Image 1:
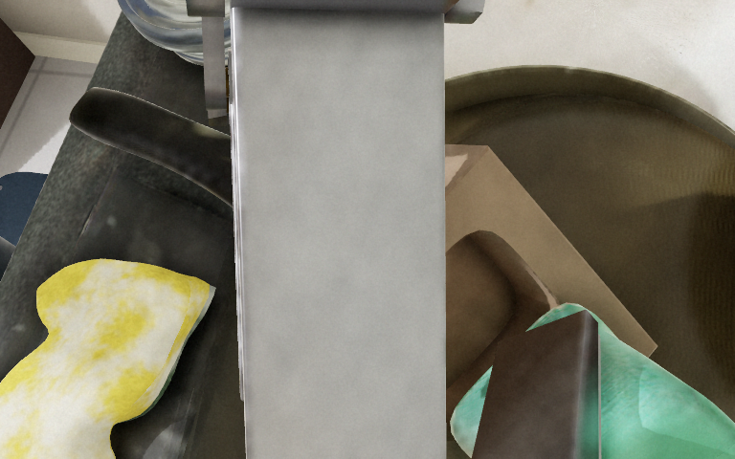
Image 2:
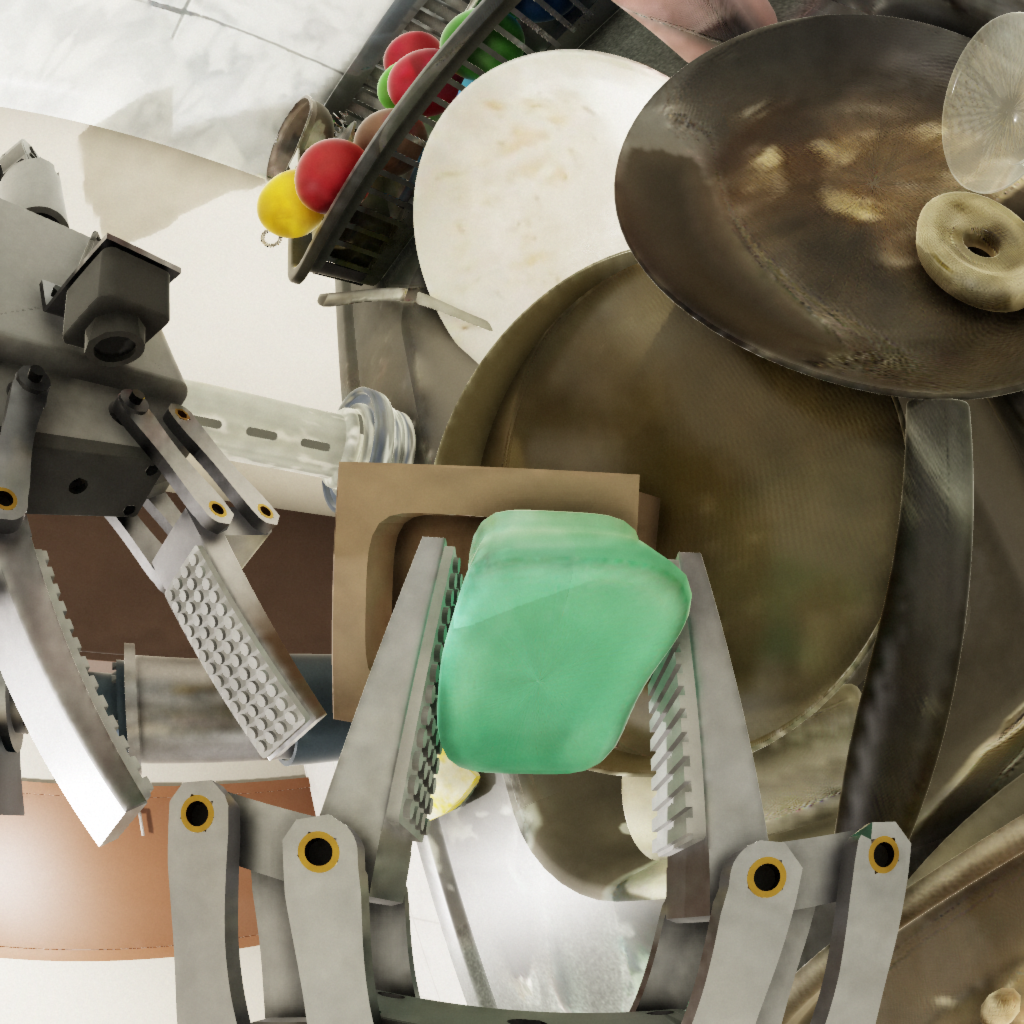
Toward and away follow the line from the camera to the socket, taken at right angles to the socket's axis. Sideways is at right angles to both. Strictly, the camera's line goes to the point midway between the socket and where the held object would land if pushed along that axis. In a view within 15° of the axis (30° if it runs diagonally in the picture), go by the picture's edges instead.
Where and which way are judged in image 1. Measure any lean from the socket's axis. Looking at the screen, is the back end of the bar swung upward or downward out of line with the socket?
downward
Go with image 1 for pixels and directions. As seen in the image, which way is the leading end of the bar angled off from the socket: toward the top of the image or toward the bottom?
top
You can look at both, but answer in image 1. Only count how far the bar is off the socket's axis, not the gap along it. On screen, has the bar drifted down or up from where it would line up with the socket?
Down
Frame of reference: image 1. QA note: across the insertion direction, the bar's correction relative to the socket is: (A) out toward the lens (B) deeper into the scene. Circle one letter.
A
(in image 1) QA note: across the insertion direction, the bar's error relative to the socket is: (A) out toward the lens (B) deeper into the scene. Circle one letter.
B
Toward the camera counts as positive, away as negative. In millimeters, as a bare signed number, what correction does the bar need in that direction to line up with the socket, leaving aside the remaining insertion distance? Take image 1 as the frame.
27
